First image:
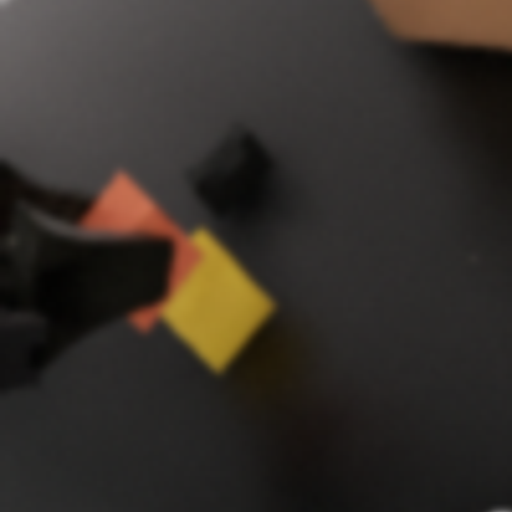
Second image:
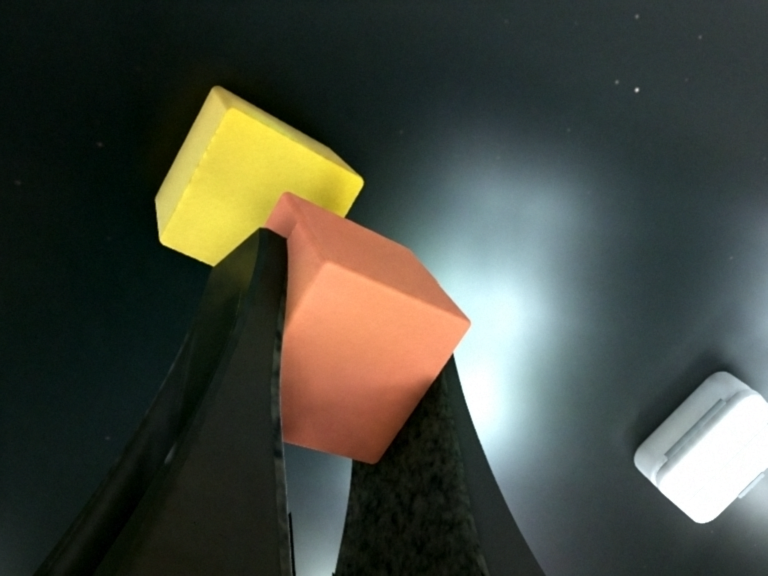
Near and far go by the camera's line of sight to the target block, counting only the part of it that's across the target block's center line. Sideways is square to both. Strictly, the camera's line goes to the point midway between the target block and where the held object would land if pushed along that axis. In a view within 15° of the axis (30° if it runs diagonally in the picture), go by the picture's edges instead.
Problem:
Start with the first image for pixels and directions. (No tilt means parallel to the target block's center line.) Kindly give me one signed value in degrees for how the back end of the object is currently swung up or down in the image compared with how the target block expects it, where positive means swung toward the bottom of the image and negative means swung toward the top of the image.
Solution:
+3°
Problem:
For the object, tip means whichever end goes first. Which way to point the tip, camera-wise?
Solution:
Toward the camera.
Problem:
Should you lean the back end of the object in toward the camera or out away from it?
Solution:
away
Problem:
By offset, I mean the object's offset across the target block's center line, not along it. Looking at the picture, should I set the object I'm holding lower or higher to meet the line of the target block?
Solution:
higher
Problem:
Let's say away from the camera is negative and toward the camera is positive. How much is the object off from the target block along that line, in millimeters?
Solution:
+12 mm
